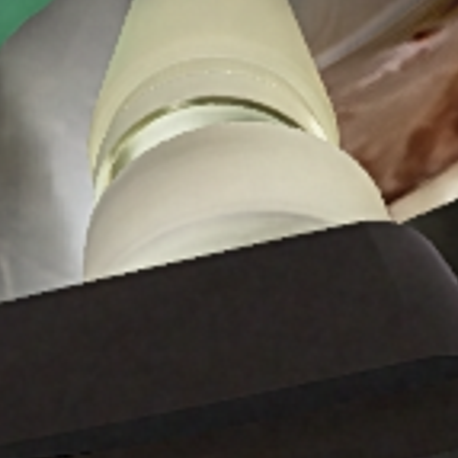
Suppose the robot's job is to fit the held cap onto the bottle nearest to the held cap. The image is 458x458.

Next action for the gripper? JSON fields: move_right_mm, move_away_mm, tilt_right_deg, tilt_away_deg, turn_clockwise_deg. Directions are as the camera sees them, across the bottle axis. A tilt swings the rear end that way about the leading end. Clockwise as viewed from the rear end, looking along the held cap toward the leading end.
{"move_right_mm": -3.9, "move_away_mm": 2.3, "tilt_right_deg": -2, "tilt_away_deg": -7, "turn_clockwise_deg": 0}
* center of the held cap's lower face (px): [238, 255]
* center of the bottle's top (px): [215, 212]
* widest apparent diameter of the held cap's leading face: 305 px
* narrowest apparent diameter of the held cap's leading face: 239 px
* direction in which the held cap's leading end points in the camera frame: [-0.14, -0.67, 0.73]
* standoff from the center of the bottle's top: 20.9 mm
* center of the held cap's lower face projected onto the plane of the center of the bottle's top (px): [234, 200]
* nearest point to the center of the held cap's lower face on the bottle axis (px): [217, 268]
